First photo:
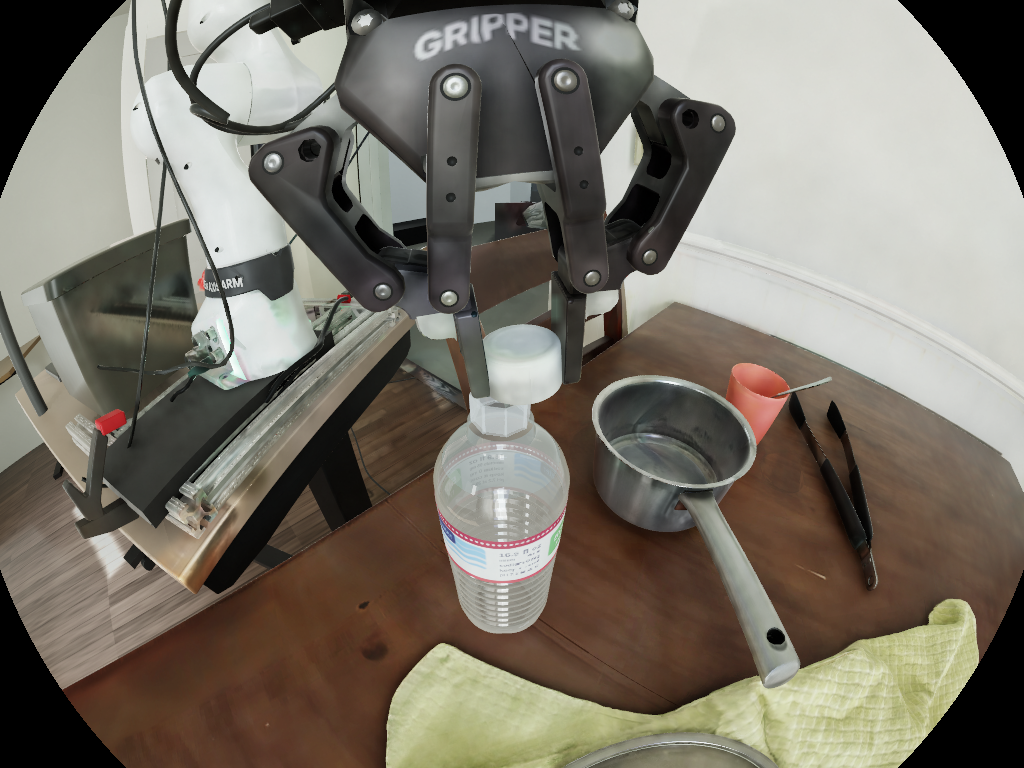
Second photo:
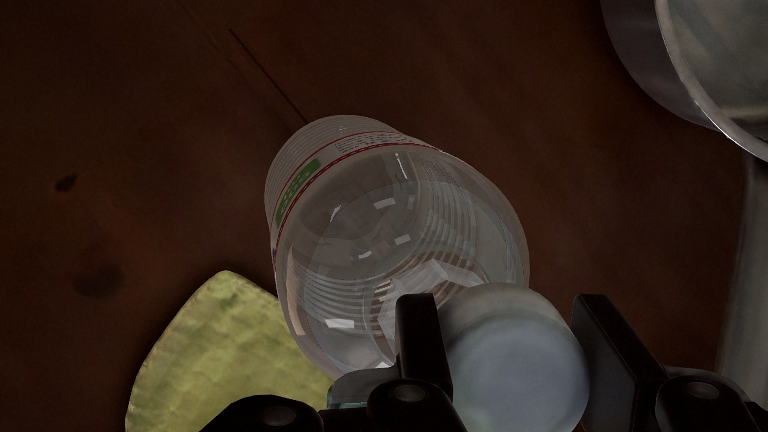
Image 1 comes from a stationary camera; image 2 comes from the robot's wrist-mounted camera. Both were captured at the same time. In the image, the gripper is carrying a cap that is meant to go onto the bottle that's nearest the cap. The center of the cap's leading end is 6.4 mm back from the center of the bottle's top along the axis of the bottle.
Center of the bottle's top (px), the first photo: (500, 391)
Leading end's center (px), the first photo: (522, 380)
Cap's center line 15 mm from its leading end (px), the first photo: (519, 346)
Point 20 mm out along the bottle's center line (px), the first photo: (500, 346)
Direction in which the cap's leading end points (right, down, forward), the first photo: [0.08, 0.80, 0.59]
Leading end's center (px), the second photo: (494, 354)
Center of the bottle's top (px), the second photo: (448, 332)
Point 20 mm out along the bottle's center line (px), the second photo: (473, 366)
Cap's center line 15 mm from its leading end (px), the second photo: (509, 385)
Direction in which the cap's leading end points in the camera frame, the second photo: [-0.05, -0.22, 0.97]
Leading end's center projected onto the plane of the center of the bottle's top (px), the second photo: (486, 344)
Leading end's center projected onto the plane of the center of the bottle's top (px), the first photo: (522, 394)
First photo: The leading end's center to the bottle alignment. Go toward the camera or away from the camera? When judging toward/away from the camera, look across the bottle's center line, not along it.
Away
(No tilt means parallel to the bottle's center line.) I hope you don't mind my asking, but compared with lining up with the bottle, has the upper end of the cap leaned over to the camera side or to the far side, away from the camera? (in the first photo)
Camera side
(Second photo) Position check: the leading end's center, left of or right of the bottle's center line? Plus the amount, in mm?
Right, 7.9 mm
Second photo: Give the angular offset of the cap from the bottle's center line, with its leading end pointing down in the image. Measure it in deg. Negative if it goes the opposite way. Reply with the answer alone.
-2
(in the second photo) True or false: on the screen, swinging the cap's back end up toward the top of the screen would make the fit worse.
False
